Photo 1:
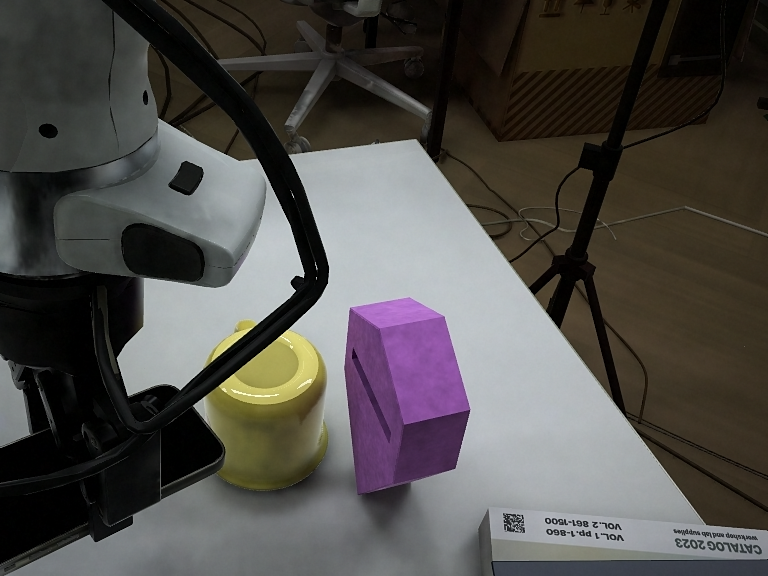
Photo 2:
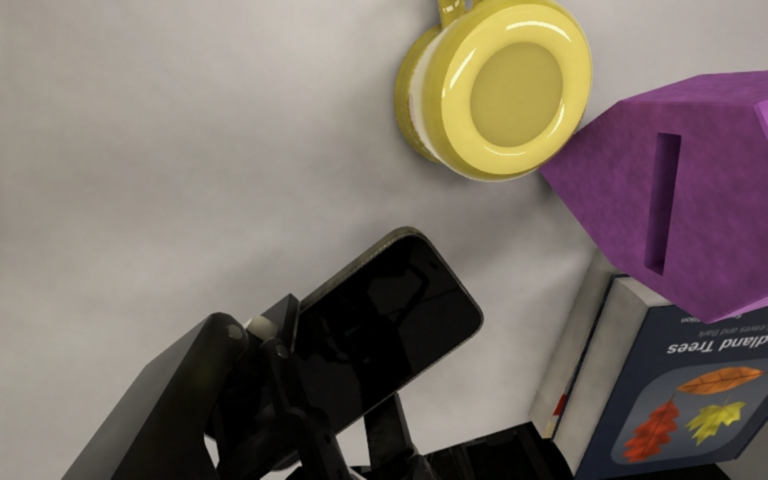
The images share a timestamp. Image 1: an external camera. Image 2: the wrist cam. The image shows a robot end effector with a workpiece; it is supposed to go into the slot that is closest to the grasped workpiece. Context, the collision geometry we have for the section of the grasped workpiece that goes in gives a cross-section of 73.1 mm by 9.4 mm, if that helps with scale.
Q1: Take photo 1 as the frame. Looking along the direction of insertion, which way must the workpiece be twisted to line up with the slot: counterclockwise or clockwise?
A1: clockwise
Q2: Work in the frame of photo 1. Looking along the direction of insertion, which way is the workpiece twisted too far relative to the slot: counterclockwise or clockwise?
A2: counterclockwise
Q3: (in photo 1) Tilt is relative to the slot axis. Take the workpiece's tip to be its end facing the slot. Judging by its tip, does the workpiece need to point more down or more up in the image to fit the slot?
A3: down
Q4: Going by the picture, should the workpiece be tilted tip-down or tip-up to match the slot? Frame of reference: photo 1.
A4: tip-down
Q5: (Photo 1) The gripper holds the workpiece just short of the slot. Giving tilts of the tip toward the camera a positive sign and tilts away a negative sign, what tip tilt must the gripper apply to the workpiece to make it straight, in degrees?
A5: +17°
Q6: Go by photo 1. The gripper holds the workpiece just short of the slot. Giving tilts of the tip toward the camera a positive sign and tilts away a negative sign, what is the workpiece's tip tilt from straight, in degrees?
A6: -17°
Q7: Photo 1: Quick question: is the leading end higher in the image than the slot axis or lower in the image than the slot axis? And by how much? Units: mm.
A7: Higher, 4.9 mm
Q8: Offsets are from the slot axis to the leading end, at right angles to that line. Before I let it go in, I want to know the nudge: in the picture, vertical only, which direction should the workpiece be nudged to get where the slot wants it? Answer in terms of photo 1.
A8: Down
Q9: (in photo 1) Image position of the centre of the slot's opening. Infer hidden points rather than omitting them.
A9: (370, 393)
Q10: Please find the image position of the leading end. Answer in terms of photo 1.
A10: (201, 420)
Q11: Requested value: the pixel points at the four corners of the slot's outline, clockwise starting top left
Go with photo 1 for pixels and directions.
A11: (352, 346), (391, 432), (389, 444), (351, 358)
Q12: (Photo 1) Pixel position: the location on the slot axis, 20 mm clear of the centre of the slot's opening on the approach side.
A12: (340, 399)
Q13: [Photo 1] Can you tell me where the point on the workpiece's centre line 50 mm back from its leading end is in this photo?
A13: (123, 454)
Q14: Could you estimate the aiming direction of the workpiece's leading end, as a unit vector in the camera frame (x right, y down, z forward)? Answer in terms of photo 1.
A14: [0.76, -0.29, 0.58]
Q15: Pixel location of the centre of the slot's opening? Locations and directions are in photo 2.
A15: (660, 209)
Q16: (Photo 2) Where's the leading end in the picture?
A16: (453, 273)
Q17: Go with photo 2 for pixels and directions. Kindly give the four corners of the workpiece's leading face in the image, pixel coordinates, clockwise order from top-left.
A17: (417, 225), (423, 231), (486, 316), (478, 306)
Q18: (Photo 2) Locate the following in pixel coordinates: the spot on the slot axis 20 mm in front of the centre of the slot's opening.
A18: (621, 221)
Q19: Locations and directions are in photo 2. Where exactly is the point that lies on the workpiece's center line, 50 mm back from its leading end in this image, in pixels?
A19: (373, 332)
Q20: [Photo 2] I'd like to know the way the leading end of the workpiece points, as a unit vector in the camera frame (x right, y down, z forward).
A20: [0.79, -0.61, -0.08]
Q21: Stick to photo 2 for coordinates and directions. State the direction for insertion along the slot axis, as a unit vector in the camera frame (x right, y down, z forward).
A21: [0.95, -0.30, -0.02]
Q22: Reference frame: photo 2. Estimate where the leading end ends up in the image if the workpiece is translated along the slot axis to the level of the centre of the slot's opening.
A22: (667, 206)
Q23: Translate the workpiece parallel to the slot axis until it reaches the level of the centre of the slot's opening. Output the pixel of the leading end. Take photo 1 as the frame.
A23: (369, 385)
